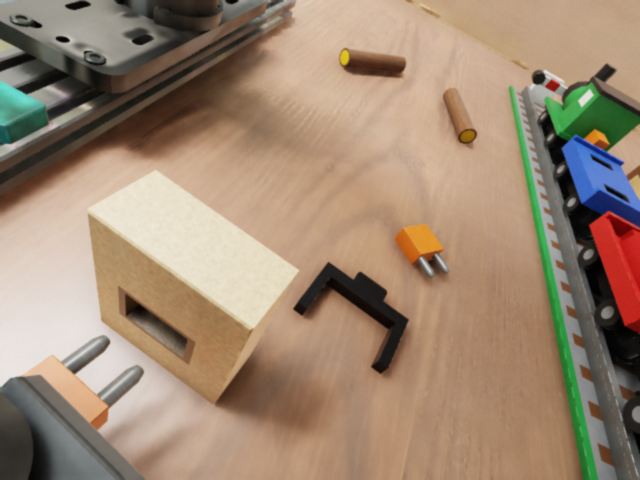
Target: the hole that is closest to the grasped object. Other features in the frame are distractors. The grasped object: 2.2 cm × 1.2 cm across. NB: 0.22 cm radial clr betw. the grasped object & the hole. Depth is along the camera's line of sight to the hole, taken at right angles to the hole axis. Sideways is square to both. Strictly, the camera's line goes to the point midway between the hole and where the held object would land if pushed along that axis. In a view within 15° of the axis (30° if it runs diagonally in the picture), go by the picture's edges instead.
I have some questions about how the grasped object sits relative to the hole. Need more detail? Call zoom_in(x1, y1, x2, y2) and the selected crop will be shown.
zoom_in(30, 230, 230, 430)
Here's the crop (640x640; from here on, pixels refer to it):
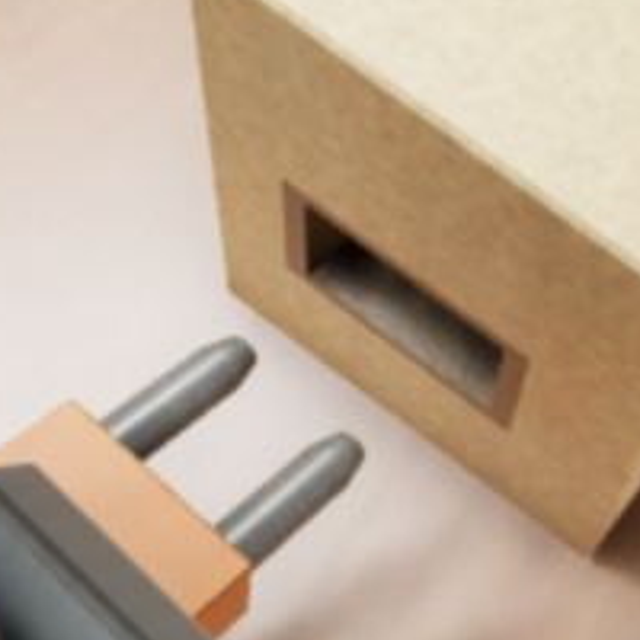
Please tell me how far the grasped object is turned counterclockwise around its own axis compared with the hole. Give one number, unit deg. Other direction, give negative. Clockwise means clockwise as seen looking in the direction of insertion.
-0.8
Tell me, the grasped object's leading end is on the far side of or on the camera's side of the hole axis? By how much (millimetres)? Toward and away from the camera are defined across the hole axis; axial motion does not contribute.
camera's side, 5.5 mm
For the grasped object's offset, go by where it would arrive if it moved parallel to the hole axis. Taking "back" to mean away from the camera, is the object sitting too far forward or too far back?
too far forward
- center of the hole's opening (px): [400, 310]
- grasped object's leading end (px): [299, 395]
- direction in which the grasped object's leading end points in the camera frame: [0.47, -0.47, 0.74]
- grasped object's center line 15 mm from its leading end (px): [152, 514]
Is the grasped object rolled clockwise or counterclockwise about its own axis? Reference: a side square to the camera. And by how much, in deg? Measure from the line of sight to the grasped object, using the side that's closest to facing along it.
counterclockwise, 17.7°
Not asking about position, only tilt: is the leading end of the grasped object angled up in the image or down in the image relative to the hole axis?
down
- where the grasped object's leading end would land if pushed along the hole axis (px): [408, 292]
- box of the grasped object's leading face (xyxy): [230, 330, 370, 460]
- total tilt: 5.7°
